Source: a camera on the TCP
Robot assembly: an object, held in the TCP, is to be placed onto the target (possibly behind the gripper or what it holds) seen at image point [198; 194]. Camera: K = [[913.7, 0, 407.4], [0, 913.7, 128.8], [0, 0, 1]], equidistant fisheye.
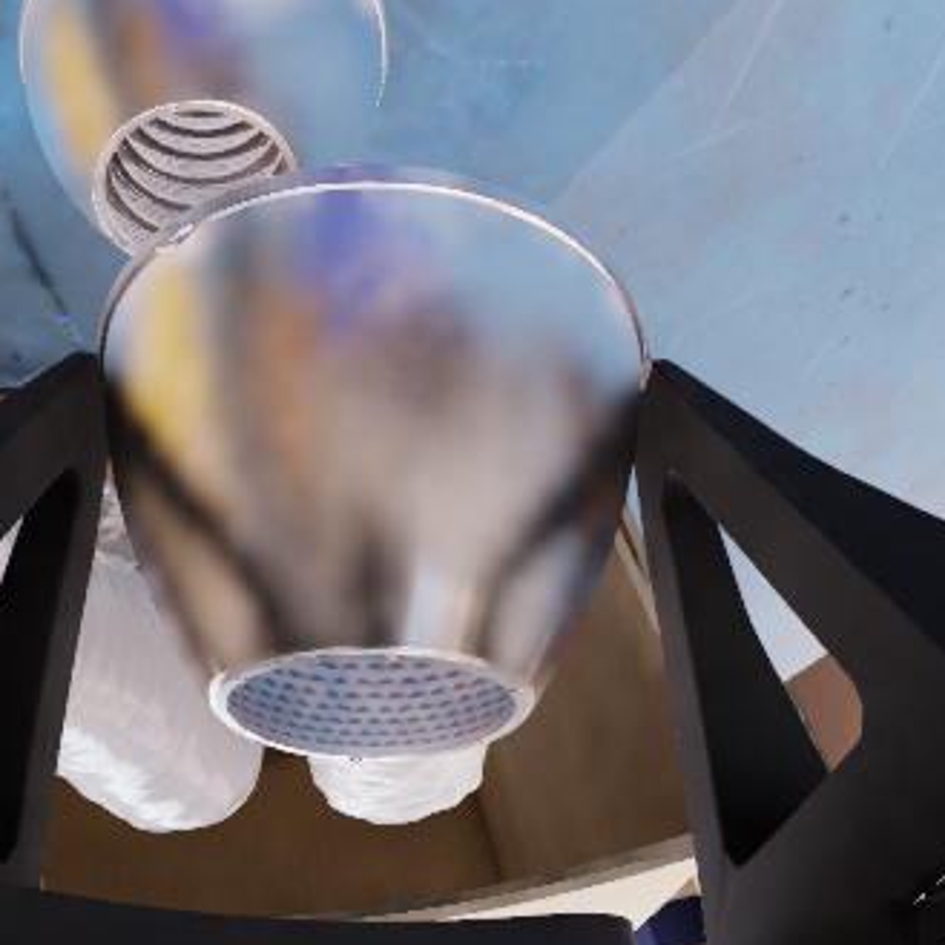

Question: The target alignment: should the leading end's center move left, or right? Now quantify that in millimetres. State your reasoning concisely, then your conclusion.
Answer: Leading end at (372, 388), target at (198, 194)
Gap along the axis ≈ 31.7 mm
Pushed straight on, it lands at (342, 239)
Its miss has a component of 139.8 px right
Scale that way ≈ 6.57 px/mm
Offset = 139.8 / 6.57 = 21.3 mm
Final answer: Left, 21.3 mm
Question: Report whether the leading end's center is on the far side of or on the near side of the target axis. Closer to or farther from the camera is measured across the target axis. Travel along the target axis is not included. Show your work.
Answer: Leading end at (372, 388), target at (198, 194)
Gap along the axis ≈ 31.7 mm
Pushed straight on, it lands at (342, 239)
Its miss has a component of 58.3 px to the far side
Scale that way ≈ 5.3 px/mm
Offset = 58.3 / 5.3 = 11.0 mm
Final answer: Far side
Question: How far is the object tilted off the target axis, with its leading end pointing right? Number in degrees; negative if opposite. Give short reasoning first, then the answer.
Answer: Leading end at (372, 388)
30 mm back along its center line: (371, 591)
If it were straight, that would be at (414, 585)
The difference has a component of 43.1 px left
At about 9.28 px/mm, that's 43.1 / 9.28 = 4.6 mm
Its back end leans asin(4.6 / 30) = 9° that way, so its leading end points right
Final answer: 9
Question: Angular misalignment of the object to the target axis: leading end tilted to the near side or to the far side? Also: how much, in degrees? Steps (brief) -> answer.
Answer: If it were straight, the object would be seen about 48° from end-on
It's seen about 49° from end-on
Its back end leans 49 - 48 = 1° to the far side, so its leading end points to the near side
Final answer: Near side, 1 deg
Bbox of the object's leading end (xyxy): [99, 161, 645, 534]
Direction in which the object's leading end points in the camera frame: [-0.02, -0.54, 0.84]
